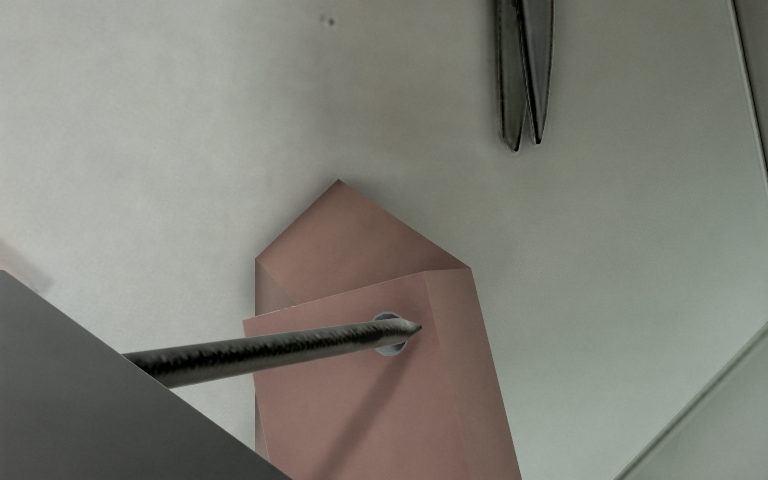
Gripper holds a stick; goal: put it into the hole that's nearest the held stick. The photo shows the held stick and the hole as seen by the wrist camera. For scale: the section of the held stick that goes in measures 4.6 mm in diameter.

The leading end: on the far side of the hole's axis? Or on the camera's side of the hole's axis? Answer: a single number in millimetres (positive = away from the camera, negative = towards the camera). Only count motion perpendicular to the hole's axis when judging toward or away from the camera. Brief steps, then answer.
Leading end at (419, 327), hole at (388, 333)
Gap along the axis ≈ 2.0 mm
Pushed straight in, it lands at (424, 326)
Its miss has a component of 37.0 px towards the camera
Scale that way ≈ 4.58 px/mm
Offset = 37.0 / 4.58 = 8.1 mm
Final answer: -8.1
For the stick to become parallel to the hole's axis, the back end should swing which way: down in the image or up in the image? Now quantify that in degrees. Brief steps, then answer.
Leading end at (419, 327)
50 mm back along its center line: (248, 355)
If it were straight, that would be at (249, 364)
The difference has a component of 8.7 px up in the image
At about 7.9 px/mm, that's 8.7 / 7.9 = 1.1 mm
Its back end leans asin(1.1 / 50) = 1° that way, so its leading end points down in the image
Final answer: Down, 1 degree
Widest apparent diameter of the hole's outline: 41 px
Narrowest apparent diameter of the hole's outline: 35 px
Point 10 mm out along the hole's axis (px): (362, 339)
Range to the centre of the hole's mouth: 14.2 cm
